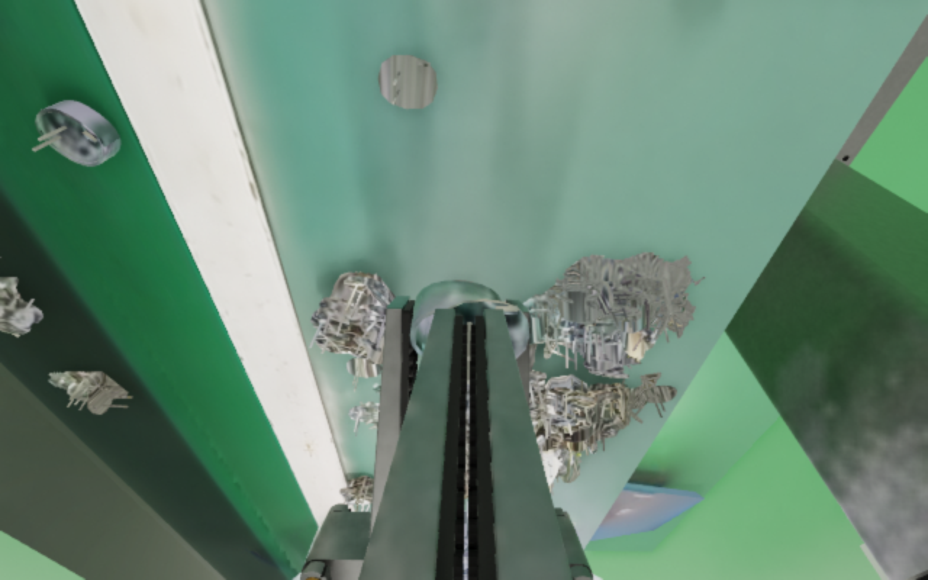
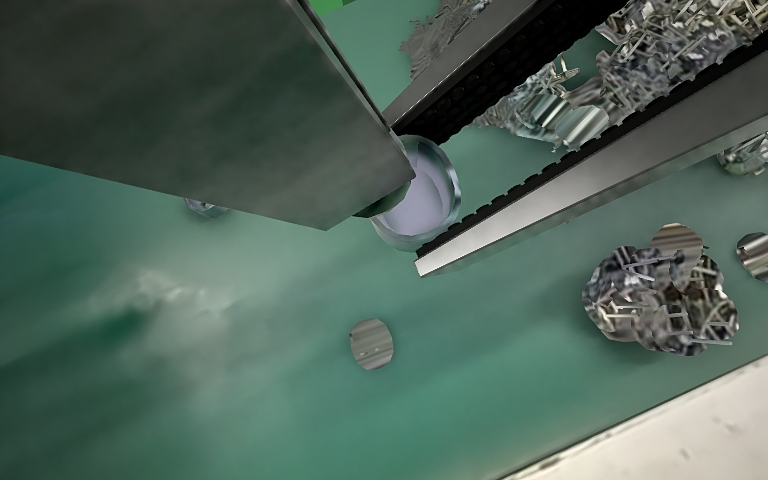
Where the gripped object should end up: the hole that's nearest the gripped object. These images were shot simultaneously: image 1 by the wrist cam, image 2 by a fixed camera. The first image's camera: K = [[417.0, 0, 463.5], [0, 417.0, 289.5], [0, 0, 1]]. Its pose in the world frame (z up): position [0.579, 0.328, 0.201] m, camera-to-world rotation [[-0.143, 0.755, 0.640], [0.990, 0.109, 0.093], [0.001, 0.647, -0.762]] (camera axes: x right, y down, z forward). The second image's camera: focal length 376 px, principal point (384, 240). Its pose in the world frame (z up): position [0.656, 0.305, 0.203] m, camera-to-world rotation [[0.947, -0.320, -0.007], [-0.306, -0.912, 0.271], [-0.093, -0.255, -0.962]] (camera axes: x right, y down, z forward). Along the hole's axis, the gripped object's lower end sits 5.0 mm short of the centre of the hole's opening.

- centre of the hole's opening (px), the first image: (457, 338)
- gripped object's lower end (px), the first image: (483, 332)
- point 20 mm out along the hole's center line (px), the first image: (456, 398)
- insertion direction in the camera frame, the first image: [0.00, -0.65, 0.76]
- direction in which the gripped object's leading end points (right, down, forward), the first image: [0.02, -0.45, 0.89]
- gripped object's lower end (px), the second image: (365, 167)
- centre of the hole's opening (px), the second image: (409, 186)
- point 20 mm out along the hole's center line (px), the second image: (406, 143)
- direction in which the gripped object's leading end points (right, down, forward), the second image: [0.29, 0.13, 0.95]
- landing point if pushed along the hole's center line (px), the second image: (367, 176)
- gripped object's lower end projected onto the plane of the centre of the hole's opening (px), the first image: (482, 319)
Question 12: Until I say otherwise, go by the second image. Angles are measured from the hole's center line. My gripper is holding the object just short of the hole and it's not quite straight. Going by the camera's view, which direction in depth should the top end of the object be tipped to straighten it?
Away from the camera
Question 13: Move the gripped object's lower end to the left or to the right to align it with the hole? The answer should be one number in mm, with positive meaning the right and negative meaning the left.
+9.2
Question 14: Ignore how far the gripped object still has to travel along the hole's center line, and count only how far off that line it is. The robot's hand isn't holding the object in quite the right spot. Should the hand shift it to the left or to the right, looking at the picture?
It should shift it to the right.
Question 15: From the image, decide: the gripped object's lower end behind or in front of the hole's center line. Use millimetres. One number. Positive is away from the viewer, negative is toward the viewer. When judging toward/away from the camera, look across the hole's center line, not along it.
+4.6
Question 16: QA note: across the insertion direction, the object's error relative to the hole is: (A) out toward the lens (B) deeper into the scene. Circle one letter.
B
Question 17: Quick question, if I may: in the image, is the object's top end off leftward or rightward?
It is off 13° leftward.
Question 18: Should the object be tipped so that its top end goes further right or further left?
right
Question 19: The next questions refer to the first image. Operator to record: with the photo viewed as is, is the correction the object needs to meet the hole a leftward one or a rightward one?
Leftward
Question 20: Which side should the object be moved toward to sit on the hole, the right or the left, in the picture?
left
